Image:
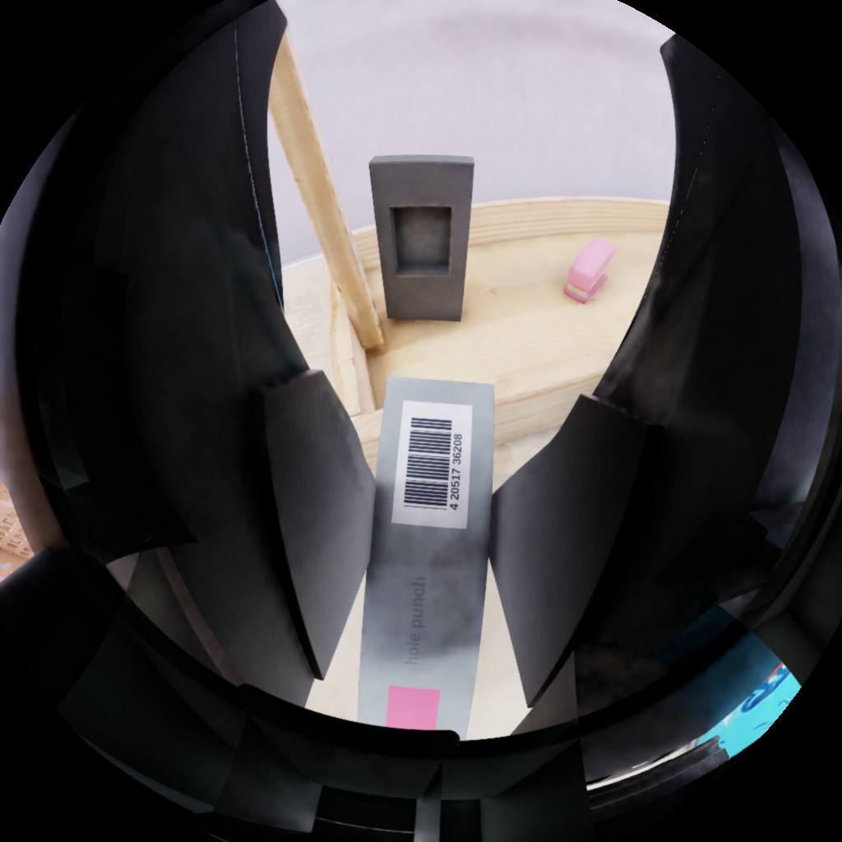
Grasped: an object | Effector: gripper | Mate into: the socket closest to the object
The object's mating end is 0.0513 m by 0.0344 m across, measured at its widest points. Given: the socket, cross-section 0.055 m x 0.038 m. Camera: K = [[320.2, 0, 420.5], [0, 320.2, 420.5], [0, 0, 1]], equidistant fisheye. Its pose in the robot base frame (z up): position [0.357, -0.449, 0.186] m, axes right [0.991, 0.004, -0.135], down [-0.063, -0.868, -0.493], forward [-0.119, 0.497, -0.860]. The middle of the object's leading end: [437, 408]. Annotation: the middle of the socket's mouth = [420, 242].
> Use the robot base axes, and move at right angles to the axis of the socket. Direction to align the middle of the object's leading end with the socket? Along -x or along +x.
-x

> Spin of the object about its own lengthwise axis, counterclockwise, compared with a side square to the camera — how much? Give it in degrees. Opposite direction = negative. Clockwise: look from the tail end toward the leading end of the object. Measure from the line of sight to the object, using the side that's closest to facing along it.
-1

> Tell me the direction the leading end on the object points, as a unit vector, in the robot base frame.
[0.11, 0.98, 0.16]

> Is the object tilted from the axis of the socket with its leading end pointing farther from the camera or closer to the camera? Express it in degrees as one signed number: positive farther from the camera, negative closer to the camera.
-9

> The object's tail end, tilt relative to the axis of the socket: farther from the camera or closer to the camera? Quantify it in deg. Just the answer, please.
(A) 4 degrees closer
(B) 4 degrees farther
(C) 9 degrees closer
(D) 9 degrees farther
D

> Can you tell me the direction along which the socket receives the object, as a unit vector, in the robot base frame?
[0.08, 1.00, 0.00]

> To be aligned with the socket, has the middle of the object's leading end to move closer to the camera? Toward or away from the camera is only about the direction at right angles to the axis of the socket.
no

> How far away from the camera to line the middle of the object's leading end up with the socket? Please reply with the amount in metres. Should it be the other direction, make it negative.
0.0021
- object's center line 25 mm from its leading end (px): [432, 472]
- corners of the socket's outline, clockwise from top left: [389, 206], [451, 207], [448, 276], [395, 274]
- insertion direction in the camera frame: [0.09, -0.87, 0.49]
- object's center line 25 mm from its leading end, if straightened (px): [432, 469]
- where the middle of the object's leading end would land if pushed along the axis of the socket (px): [448, 243]
